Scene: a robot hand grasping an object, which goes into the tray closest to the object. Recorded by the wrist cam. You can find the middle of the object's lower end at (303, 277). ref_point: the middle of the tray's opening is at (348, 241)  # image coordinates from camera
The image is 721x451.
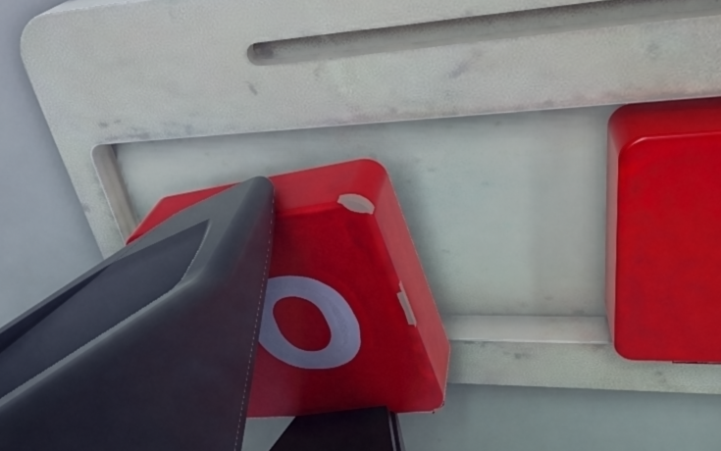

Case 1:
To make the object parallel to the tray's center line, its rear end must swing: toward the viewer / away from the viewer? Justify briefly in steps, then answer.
Leading end at (303, 277)
10 mm back along its center line: (280, 331)
If it were straight, that would be at (282, 329)
The difference has a component of 2.3 px away from the viewer
At about 6.03 px/mm, that's 2.3 / 6.03 = 0.4 mm
Its rear end leans asin(0.4 / 10) = 2° that way, so its leading end points toward the viewer
=> toward
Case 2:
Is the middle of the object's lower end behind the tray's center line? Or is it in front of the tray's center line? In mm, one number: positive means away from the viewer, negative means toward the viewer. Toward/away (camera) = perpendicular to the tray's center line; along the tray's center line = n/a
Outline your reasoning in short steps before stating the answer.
Leading end at (303, 277), tray at (348, 241)
Gap along the axis ≈ 6.2 mm
Pushed straight in, it lands at (314, 250)
Its miss has a component of 20.1 px away from the viewer
Scale that way ≈ 5.8 px/mm
Offset = 20.1 / 5.8 = 3.5 mm
=> 3.5
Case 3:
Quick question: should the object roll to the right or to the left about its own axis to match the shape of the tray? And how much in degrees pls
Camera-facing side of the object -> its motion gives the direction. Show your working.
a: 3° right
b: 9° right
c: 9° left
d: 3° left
Across its leading end, its midline runs from (201, 290) to (421, 262)
Matched to the tray, that would run from (194, 276) to (425, 279)
So it's rolled about 9° to the left
=> b
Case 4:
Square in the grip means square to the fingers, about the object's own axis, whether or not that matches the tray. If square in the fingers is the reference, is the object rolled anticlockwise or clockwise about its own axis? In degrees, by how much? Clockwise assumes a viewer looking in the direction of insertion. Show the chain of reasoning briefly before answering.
Across its leading end, its midline runs from (201, 290) to (421, 262)
Square in the fingers, that would run from (206, 300) to (416, 251)
So it's rolled about 6° clockwise
=> clockwise, 6°
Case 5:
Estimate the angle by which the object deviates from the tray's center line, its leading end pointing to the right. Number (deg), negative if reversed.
1
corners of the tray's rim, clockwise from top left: (86, 145), (635, 102), (625, 343), (159, 333)
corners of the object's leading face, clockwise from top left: (150, 198), (382, 151), (454, 356), (244, 370)
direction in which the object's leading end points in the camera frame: [0.26, -0.52, 0.81]
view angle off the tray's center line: 37°
